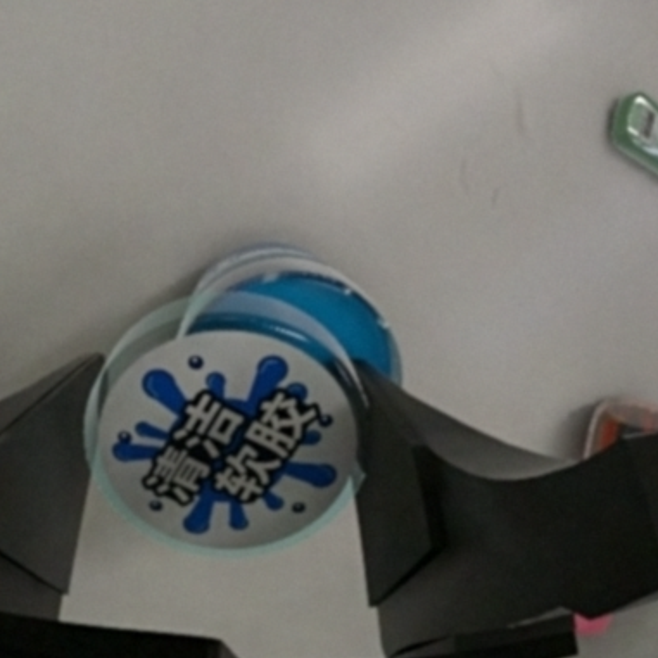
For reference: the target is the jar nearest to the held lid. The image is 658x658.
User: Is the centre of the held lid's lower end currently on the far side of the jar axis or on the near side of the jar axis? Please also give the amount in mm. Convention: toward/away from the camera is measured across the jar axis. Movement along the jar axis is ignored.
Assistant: 0.4 mm to the far side
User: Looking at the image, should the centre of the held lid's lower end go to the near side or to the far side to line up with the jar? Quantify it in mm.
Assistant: 0.4 mm to the near side
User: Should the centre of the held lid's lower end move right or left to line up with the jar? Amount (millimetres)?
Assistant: 16.7 mm right
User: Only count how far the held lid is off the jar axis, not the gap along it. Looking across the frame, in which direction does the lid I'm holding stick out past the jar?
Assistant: To the left.
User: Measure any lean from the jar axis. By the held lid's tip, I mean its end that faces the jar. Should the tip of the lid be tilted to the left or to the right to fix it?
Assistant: The tip should be tilted to the left.
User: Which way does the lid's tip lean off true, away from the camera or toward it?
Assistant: Toward
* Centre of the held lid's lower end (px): x=228, y=419
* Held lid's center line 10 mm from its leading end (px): x=227, y=440
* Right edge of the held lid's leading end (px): x=360, y=400
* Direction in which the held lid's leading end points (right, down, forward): [0.02, -0.30, 0.95]
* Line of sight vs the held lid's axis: 29°
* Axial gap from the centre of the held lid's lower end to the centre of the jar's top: 12.1 mm
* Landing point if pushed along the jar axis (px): x=228, y=400
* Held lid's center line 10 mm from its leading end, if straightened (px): x=228, y=437
